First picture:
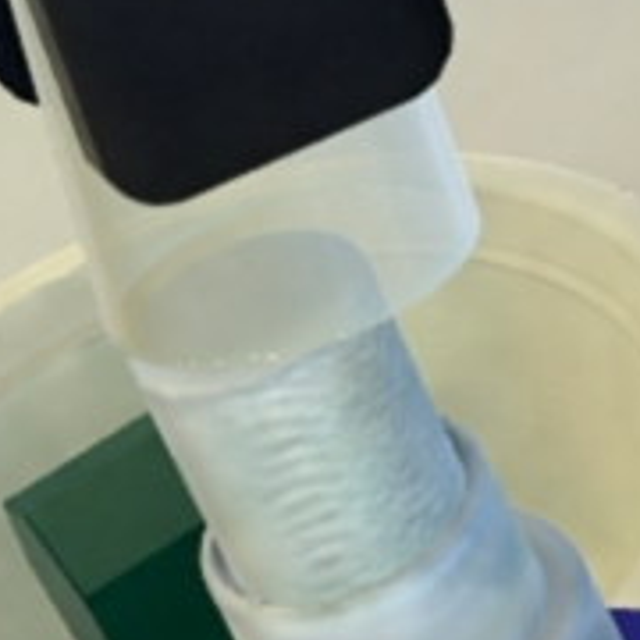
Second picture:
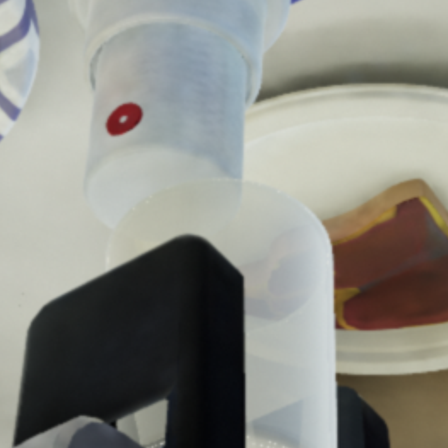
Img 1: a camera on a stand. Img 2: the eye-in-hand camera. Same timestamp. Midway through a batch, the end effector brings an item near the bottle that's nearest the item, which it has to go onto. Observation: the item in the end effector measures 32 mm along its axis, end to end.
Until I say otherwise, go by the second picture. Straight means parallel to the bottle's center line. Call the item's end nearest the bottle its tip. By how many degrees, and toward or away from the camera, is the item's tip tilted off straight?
10 degrees, away from the camera.
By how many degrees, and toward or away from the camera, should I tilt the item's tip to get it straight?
10 degrees, toward the camera.
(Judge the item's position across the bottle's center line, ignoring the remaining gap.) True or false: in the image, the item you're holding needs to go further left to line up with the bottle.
True
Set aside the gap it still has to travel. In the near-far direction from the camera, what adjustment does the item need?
Move it nearer the camera.
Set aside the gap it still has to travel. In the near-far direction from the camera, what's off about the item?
It's too far from the camera.
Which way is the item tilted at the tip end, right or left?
Left
